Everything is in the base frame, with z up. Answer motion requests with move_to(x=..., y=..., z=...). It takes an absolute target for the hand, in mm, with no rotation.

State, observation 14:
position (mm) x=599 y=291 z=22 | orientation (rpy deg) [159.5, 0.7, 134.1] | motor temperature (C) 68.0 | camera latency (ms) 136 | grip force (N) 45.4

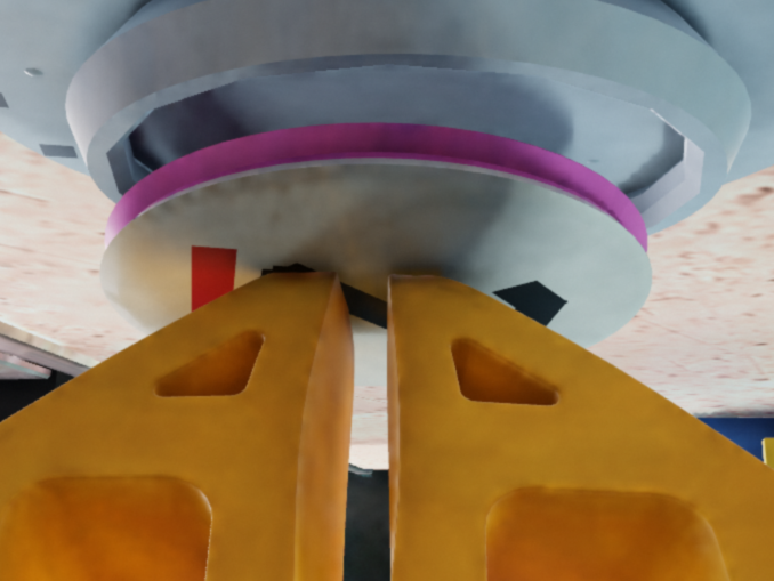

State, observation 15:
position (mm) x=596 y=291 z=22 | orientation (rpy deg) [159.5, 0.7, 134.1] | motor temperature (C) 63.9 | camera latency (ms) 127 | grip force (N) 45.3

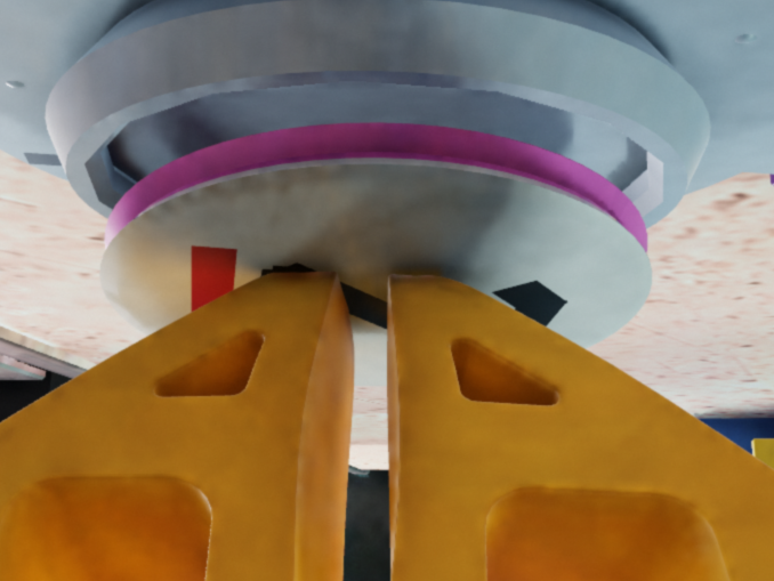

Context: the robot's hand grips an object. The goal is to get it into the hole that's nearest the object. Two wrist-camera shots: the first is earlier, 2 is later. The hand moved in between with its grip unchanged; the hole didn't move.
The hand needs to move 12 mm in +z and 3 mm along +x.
move_to(x=599, y=291, z=34)

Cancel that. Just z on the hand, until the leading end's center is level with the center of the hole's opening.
move_to(x=596, y=291, z=17)

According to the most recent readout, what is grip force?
45.3 N
